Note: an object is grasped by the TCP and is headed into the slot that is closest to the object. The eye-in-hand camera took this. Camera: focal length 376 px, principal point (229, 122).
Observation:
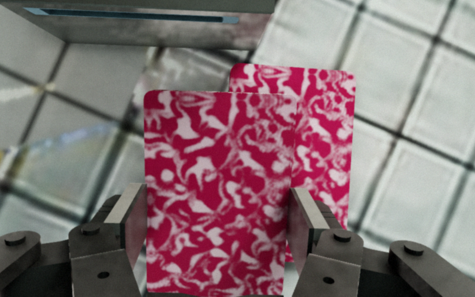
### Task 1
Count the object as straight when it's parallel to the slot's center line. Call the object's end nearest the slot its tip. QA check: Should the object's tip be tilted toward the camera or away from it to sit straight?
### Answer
The tip should be tilted 14° away from the camera.
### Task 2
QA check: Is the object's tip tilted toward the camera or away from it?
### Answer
The tip is tilted 14° toward the camera.
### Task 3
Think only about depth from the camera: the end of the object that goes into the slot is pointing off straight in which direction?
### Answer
Toward the camera
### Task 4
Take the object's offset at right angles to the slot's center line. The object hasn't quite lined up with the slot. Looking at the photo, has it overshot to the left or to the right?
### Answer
It has overshot to the right.
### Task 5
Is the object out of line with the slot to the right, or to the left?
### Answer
right
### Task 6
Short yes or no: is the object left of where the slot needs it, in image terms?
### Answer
No
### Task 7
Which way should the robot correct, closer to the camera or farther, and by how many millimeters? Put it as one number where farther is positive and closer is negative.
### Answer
-14 mm
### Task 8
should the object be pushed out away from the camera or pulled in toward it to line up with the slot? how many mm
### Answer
pulled in toward the camera, 14 mm
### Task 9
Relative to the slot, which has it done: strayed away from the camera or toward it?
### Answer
away
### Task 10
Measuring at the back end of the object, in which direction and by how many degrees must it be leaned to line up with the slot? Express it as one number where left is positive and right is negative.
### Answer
+2°
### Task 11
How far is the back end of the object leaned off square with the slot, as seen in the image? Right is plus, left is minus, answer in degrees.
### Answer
2°
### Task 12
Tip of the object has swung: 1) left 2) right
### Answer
1
